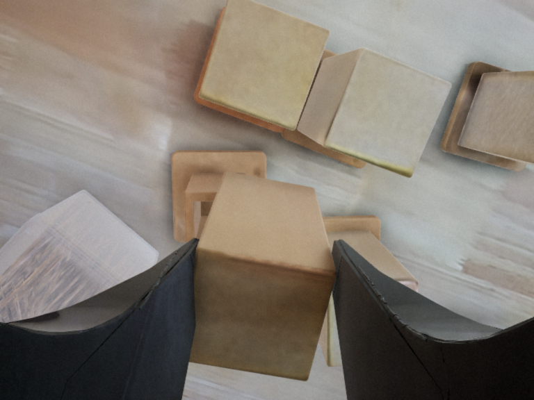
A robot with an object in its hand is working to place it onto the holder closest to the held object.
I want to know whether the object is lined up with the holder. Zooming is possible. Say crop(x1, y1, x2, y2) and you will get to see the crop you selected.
crop(160, 70, 400, 310)
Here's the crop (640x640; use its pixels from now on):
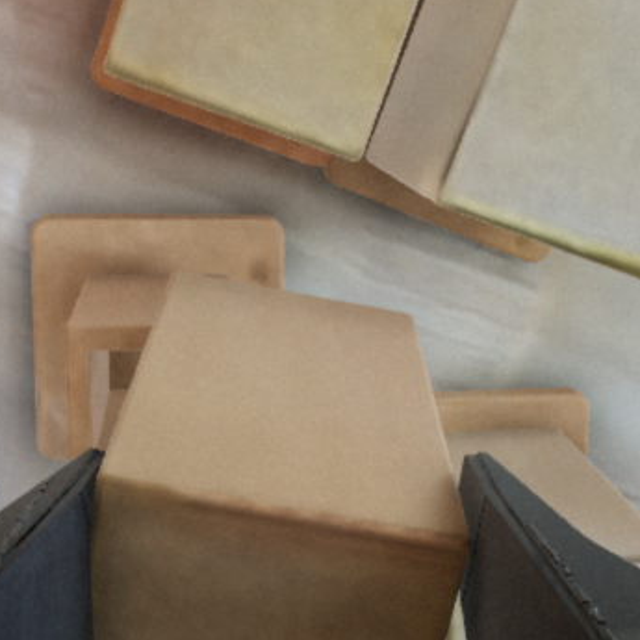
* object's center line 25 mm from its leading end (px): [268, 466]

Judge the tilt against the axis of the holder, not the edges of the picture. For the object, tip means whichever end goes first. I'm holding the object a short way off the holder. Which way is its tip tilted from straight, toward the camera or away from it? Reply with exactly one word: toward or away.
toward

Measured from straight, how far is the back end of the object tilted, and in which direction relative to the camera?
6°, away from the camera
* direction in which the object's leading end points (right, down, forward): [0.01, -0.35, 0.94]

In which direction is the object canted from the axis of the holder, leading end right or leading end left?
right

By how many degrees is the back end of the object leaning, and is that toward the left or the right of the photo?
6°, toward the left.
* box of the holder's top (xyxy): [62, 324, 240, 490]
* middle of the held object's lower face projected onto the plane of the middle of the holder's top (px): [269, 391]
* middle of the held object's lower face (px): [272, 404]
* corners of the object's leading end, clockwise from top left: [171, 269], [415, 312], [365, 528], [137, 490]

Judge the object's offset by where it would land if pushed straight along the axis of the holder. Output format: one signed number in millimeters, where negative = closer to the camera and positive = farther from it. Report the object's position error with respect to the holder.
-1.5

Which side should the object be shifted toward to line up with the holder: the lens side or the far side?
the far side
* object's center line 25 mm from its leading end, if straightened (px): [283, 450]

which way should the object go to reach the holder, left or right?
left

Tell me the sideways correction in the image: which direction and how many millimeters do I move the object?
Left, 21.3 mm
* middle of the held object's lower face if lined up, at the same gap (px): [152, 421]
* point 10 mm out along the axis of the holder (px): [152, 424]
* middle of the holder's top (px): [153, 408]

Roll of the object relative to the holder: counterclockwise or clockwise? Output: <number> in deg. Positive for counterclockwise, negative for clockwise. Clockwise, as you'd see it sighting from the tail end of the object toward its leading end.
-9

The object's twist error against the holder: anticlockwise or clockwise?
The twist error is clockwise.
